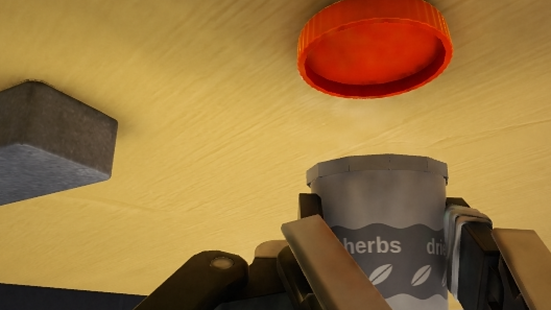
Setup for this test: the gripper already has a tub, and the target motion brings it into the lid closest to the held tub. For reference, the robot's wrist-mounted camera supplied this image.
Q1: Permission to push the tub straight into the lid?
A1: Not yet. Tilt the tub's back end 7° toward the viewer, pivoting on its leading end. Move the tub 2.6 mm to the right and 10.6 mm toward the viewer. Then guide it straight in.
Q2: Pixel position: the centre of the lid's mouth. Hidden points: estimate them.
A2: (373, 63)
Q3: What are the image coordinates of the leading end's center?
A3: (376, 171)
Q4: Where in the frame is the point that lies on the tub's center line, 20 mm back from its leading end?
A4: (379, 233)
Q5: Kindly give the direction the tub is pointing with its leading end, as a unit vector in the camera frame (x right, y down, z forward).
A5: [0.01, -0.95, 0.33]
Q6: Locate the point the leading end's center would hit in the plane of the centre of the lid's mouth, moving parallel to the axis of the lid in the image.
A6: (367, 79)
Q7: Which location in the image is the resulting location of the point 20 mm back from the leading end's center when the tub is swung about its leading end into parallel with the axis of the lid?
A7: (381, 231)
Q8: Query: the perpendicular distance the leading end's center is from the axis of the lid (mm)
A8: 10.9
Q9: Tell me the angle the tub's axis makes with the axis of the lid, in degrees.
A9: 7
